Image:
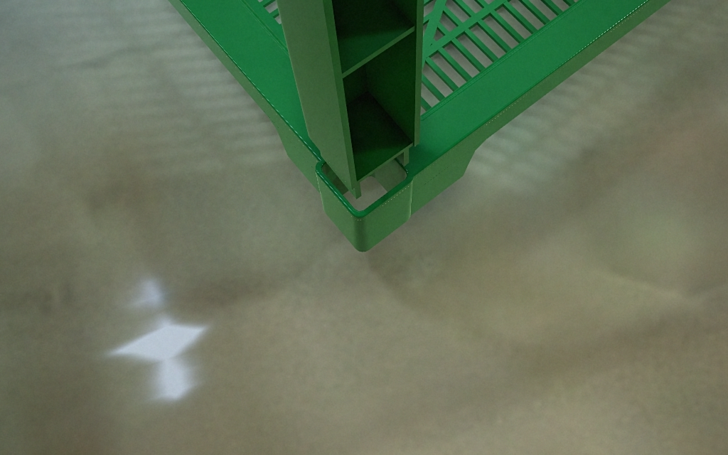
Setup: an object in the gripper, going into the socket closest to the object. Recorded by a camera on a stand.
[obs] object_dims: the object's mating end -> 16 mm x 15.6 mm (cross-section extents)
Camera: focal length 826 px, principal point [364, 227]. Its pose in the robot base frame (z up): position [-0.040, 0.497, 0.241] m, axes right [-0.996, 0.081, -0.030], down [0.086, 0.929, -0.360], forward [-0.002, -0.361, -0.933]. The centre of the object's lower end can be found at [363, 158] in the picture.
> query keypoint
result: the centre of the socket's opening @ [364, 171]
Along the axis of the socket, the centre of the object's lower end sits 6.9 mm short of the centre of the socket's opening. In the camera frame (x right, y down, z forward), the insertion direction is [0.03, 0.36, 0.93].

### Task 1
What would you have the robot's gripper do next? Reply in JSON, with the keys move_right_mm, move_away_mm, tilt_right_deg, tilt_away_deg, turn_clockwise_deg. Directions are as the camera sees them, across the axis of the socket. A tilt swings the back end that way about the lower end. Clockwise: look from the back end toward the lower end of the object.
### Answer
{"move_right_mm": 0.0, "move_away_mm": -0.3, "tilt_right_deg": 1, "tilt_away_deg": 0, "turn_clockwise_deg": -2}

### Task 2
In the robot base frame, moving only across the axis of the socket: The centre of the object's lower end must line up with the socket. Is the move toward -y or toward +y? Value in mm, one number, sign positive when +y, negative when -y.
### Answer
0.3

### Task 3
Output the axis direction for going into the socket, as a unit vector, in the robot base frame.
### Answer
[0.00, 0.00, -1.00]

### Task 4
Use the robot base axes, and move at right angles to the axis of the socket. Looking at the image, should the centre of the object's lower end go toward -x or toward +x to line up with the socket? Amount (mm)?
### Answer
0.0 mm

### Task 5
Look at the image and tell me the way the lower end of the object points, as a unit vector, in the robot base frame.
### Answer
[-0.02, 0.00, -1.00]

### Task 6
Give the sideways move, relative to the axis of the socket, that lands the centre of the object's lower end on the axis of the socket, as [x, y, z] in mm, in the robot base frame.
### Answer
[0.0, 0.3, 0.0]
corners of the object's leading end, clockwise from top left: [318, 152], [369, 117], [408, 163], [356, 199]
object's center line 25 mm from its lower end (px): [357, 106]
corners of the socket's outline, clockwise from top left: [318, 167], [369, 130], [410, 175], [358, 213]
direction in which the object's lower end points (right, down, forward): [0.05, 0.36, 0.93]
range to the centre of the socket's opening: 20.6 cm
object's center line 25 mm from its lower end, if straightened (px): [359, 106]
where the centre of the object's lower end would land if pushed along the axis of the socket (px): [364, 170]
